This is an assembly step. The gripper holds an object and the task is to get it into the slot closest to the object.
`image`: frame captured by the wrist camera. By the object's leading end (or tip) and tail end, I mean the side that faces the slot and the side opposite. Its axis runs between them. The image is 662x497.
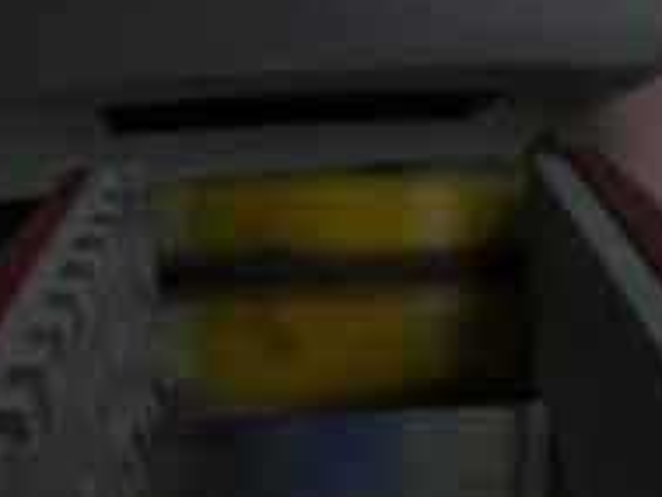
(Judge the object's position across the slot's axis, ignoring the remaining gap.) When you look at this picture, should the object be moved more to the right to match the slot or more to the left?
left
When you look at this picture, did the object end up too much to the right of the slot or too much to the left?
right
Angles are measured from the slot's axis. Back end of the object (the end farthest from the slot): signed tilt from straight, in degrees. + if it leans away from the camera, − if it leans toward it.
-4°
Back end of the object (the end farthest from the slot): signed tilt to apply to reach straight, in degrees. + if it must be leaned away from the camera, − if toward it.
4°
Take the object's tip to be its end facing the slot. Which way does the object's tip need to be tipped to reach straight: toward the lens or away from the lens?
Toward the lens, by 4°.
